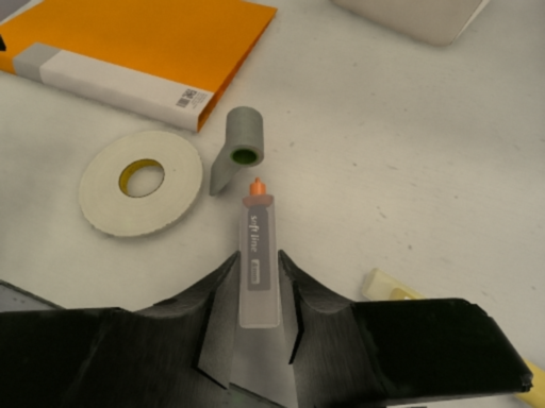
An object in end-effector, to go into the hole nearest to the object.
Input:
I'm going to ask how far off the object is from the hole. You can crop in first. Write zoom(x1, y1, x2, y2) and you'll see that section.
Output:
zoom(200, 140, 310, 250)
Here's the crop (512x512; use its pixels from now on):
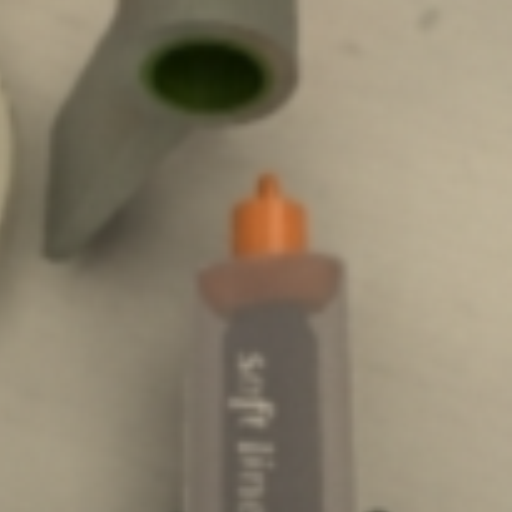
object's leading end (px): (268, 175)
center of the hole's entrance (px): (207, 78)
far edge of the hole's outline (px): (209, 110)
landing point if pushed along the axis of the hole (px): (268, 150)
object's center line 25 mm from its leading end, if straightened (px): (271, 319)
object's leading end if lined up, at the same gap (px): (207, 106)

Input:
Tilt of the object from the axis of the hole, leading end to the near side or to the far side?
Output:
near side

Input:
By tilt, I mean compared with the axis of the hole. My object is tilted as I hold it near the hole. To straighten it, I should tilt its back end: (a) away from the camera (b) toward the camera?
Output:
b

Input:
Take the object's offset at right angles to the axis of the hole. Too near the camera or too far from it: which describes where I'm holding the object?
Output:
Too far from it.

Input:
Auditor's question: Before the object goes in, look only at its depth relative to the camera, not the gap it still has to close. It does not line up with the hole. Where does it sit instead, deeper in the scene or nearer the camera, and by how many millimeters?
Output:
Deeper in the scene, 19.5 mm
